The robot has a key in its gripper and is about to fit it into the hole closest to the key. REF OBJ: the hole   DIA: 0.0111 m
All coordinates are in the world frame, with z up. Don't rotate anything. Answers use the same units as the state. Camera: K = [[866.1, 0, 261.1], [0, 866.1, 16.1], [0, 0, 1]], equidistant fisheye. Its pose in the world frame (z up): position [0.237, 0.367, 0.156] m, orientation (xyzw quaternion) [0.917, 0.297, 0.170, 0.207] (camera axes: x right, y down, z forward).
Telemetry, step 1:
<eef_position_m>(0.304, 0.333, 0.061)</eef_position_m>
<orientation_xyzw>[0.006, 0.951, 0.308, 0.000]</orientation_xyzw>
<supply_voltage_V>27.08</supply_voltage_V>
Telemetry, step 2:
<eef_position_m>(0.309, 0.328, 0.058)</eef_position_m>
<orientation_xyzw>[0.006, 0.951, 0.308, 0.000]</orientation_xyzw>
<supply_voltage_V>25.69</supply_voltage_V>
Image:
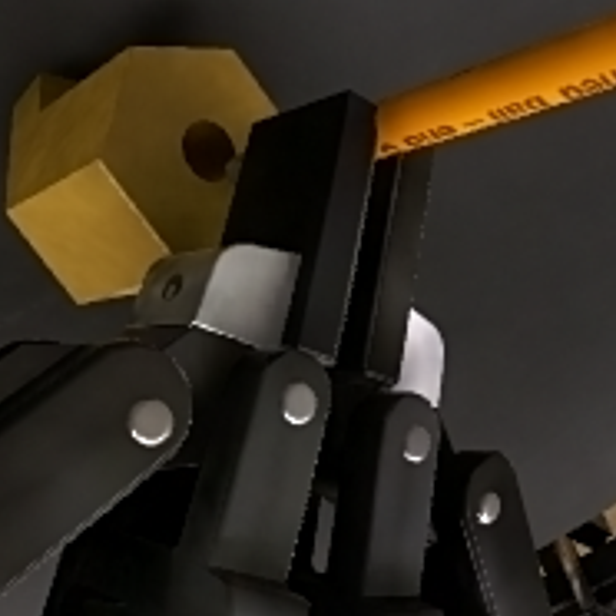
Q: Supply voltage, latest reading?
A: 25.69 V

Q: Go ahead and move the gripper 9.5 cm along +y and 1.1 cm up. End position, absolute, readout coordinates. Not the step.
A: (0.309, 0.423, 0.069)

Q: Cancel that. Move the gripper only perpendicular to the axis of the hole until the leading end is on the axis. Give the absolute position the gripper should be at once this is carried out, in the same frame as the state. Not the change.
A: (0.304, 0.329, 0.056)
